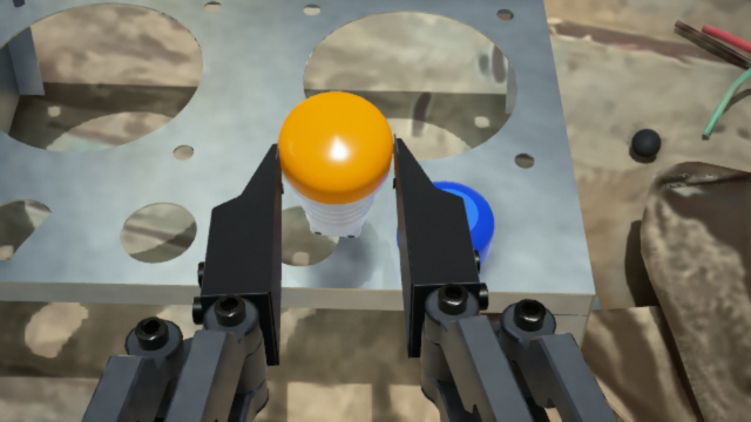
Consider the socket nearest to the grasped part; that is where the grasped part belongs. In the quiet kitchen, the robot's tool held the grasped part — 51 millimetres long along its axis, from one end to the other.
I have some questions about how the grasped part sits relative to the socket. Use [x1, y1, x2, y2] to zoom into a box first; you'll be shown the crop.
[250, 70, 510, 330]
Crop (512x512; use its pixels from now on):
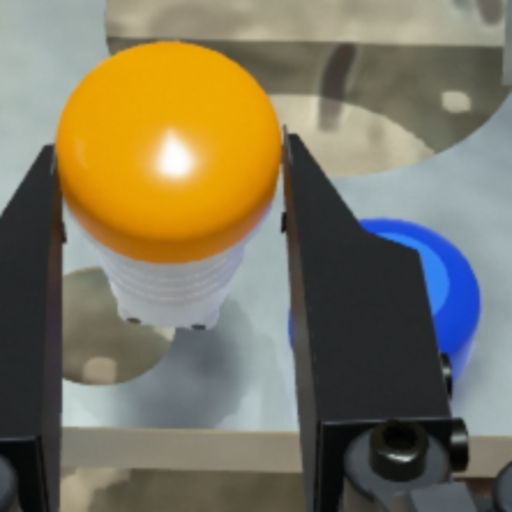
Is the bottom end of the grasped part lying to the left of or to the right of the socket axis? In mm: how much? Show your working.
Lower end at (171, 294), socket at (101, 324)
Gap along the axis ≈ 3.1 mm
Pushed straight in, it lands at (171, 307)
Its miss has a component of 70.6 px to the right
Scale that way ≈ 6.84 px/mm
Offset = 70.6 / 6.84 = 10.3 mm
Final answer: 10.3 mm right
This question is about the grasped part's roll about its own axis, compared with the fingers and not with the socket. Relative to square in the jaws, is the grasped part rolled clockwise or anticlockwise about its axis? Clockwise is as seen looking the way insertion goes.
clockwise
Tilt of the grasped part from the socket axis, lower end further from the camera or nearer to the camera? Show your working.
Lower end at (171, 294)
50 mm back along its center line: (168, 126)
If it were straight, that would be at (166, 47)
The difference has a component of 71.1 px nearer to the camera
At about 6.05 px/mm, that's 71.1 / 6.05 = 11.8 mm
Its top leans asin(11.8 / 50) = 14° that way, so its lower end points further from the camera
Final answer: further
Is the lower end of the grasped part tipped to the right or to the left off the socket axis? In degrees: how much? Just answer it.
0 degrees
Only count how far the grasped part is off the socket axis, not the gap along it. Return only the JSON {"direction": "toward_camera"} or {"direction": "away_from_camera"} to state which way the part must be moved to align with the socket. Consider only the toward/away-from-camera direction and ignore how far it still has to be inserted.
{"direction": "toward_camera"}
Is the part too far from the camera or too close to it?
Too far from the camera, by 2.5 mm.
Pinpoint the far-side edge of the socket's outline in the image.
(99, 265)
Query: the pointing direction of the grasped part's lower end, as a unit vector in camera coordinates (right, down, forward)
[-0.04, 0.40, 0.91]
